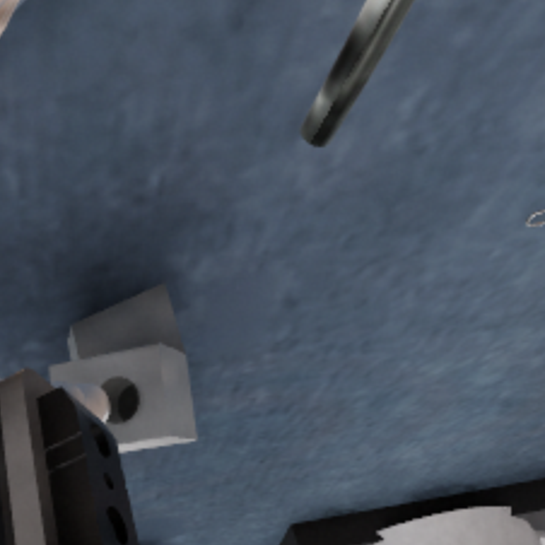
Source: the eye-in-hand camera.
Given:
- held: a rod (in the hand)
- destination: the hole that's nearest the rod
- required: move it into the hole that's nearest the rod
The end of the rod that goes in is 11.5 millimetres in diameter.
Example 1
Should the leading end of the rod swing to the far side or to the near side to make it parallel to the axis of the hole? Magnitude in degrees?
Can't tell exactly from this view: probably between 15° to the near side and 15° to the far side. A closer look or another angle would help.
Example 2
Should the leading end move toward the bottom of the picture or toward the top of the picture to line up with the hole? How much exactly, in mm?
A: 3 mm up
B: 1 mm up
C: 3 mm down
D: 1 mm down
A
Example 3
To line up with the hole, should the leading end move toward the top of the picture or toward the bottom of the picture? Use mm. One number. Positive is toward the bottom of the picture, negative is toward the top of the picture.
-3
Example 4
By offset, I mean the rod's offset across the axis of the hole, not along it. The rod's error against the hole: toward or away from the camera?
Away
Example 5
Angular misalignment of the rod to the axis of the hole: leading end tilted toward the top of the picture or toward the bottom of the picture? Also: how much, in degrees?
Can't tell exactly from this view: somewhere between 12° up and 19° down. I'd look again from closer, or from another side.
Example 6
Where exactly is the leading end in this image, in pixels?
(88, 407)
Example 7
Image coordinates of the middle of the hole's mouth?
(117, 400)
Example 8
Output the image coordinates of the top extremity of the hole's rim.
(122, 376)
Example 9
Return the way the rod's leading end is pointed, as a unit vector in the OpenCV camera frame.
[0.30, 0.04, 0.95]
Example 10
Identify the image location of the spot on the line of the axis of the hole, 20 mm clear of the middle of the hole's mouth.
(83, 392)
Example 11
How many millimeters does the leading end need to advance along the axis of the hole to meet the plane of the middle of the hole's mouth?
13 mm
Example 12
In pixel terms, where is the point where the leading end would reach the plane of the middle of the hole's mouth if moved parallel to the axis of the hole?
(109, 411)
